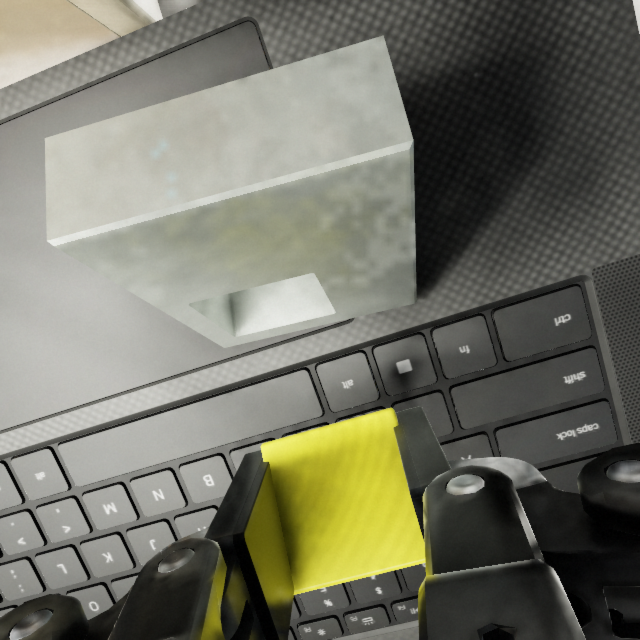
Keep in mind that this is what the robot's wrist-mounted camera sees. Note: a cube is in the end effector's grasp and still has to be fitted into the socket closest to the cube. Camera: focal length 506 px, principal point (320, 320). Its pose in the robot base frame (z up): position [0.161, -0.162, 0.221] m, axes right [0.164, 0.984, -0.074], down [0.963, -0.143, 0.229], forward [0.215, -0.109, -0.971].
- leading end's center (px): (337, 433)
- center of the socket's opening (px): (269, 309)
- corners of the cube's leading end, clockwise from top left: (258, 443), (393, 406), (401, 425), (294, 454)
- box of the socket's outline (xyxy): [186, 272, 336, 337]
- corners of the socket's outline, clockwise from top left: (186, 304), (313, 272), (336, 313), (234, 337)
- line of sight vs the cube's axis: 82°
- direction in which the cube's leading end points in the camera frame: [-0.23, -0.90, 0.36]
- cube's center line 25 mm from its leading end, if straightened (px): (359, 547)
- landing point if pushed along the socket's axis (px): (312, 301)

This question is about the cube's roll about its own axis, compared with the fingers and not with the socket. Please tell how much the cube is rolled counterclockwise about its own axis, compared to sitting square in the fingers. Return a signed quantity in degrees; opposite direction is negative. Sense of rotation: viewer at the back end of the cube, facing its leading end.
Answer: 1

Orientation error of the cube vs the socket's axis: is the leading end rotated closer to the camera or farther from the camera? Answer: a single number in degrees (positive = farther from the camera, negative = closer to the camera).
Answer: 4

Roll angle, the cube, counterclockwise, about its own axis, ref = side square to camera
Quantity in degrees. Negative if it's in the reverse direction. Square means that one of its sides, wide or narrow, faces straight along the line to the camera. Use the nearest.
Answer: 8

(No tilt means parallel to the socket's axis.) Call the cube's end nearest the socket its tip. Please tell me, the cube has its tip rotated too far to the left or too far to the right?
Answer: Too far to the left.

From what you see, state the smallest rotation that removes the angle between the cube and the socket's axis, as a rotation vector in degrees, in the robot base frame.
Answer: [2, 3, -3]

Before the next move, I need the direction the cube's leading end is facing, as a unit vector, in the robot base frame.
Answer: [-0.83, -0.14, -0.54]
